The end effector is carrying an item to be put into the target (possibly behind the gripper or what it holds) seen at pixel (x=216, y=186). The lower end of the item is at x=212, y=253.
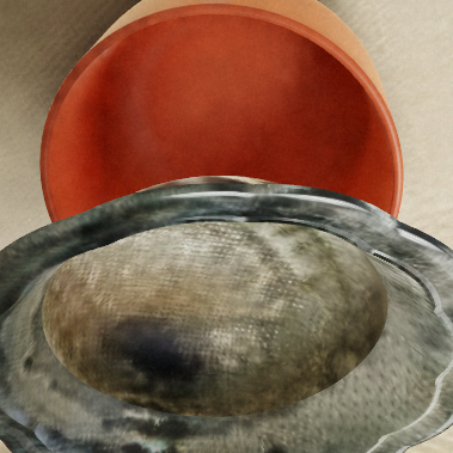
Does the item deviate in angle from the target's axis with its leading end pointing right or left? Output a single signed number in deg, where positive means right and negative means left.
-11
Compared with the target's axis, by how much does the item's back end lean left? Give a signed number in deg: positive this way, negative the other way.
-11
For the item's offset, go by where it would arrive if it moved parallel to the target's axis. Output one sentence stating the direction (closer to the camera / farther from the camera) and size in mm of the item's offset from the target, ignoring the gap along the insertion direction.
The item is 4 mm farther from the camera.
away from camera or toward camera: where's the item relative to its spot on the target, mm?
away from camera, 4 mm
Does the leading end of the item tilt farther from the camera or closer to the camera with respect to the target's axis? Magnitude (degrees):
16 degrees closer
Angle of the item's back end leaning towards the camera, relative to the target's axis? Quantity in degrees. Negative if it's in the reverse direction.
-16
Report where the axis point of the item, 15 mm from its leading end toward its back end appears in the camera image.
x=215, y=315
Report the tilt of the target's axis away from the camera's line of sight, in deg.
26
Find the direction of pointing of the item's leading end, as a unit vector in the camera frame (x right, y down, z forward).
[0.00, -0.74, 0.67]
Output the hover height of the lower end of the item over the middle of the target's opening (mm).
20
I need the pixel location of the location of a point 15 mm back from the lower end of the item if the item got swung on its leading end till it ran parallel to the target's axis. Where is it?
x=203, y=295
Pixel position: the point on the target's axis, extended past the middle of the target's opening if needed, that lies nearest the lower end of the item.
x=205, y=233
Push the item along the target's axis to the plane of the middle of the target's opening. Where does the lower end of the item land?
x=222, y=205
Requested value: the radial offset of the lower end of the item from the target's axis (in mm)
4
